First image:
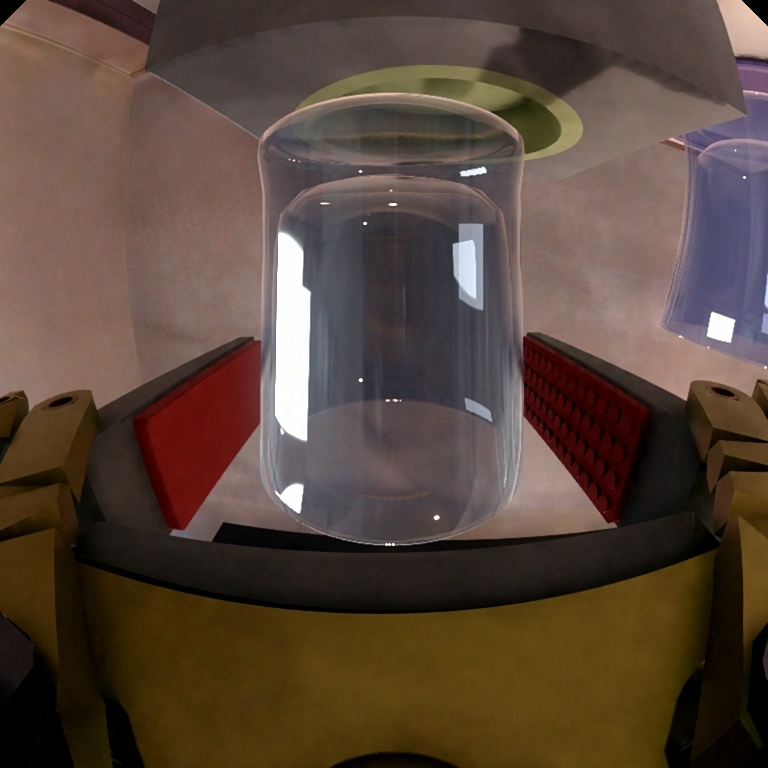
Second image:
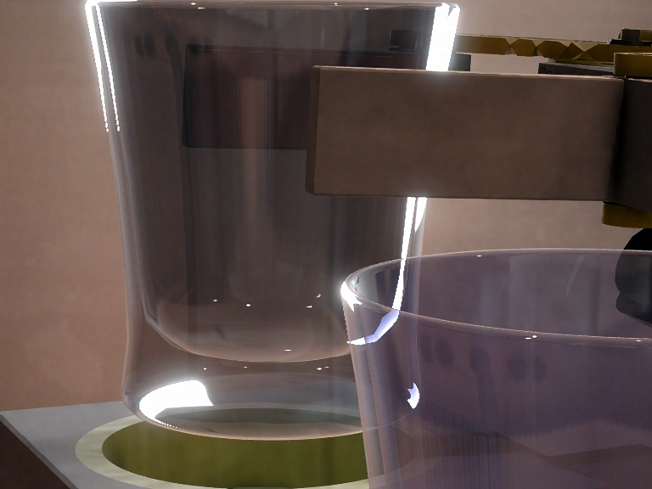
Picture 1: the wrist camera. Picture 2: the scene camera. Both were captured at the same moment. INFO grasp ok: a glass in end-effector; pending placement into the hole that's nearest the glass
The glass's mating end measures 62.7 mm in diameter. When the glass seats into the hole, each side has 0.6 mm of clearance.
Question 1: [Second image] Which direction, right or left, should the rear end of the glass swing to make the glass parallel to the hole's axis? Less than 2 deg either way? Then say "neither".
neither

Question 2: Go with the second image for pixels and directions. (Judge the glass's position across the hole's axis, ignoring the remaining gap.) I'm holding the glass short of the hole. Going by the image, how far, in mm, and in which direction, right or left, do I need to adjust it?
2 mm, left

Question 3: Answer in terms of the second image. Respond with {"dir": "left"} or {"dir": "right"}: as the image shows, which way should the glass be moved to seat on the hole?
{"dir": "left"}

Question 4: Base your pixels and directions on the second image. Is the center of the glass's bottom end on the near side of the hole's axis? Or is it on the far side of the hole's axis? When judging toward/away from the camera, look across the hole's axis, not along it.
Far side

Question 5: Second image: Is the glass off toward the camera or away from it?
away

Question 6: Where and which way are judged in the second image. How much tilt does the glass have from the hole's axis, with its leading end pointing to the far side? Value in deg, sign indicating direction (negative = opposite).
0

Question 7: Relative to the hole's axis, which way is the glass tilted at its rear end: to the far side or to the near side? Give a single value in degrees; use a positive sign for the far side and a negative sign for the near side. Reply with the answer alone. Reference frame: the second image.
0
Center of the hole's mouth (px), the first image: (437, 131)
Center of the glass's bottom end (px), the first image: (391, 140)
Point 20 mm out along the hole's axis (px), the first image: (437, 201)
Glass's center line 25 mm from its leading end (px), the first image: (391, 237)
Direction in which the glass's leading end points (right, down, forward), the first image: [0.00, -0.93, -0.36]
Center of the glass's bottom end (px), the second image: (271, 404)
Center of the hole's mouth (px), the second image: (260, 445)
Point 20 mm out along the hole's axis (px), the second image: (261, 348)
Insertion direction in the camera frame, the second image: [-0.01, 0.99, 0.14]
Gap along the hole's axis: 5 mm
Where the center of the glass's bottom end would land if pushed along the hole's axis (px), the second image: (271, 428)
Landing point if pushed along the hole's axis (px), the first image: (391, 121)

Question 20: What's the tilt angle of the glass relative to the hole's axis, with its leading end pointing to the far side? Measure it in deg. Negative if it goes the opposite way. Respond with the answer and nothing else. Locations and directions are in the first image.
0

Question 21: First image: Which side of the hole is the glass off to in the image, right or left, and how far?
Left, 11 mm

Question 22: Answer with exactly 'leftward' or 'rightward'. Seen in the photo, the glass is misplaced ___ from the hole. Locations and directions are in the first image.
leftward
